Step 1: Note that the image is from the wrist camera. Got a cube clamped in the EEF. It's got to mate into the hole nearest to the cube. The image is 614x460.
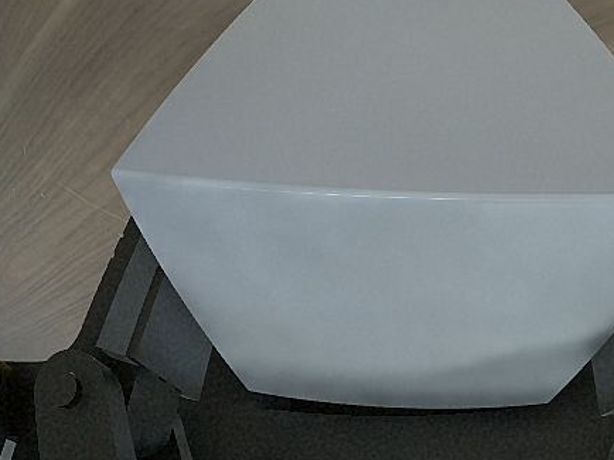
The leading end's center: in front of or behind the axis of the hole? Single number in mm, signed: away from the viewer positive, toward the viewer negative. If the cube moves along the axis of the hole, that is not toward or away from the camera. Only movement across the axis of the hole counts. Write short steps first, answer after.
Leading end at (403, 284), hole at (398, 300)
Gap along the axis ≈ 7.9 mm
Pushed straight in, it lands at (402, 302)
Its miss has a component of 1.4 px toward the viewer
Scale that way ≈ 2.99 px/mm
Offset = 1.4 / 2.99 = 0.5 mm
=> -0.5
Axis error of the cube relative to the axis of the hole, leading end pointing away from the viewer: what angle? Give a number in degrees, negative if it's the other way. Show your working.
If it were straight, the cube would be seen about 38° from end-on
It's seen about 33° from end-on
Its tail end leans 38 - 33 = 5° toward the viewer, so its leading end points away from the viewer
=> 5
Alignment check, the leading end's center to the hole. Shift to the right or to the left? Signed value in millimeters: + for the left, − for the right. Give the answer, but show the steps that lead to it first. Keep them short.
Leading end at (403, 284), hole at (398, 300)
Gap along the axis ≈ 7.9 mm
Pushed straight in, it lands at (402, 302)
Its miss has a component of 4.2 px to the right
Scale that way ≈ 3.78 px/mm
Offset = 4.2 / 3.78 = 1.1 mm
=> 1.1
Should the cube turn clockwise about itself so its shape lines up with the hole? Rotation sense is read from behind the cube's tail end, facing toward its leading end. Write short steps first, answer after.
Across its leading end, its midline runs from (277, 274) to (529, 284)
Matched to the hole, that would run from (275, 280) to (528, 279)
So it's rolled about 3° clockwise
=> no
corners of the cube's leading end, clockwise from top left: (301, 187), (512, 196), (548, 403), (247, 391)
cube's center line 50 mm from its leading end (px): (412, 123)
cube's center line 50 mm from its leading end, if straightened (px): (409, 109)
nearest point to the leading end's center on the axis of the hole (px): (399, 282)
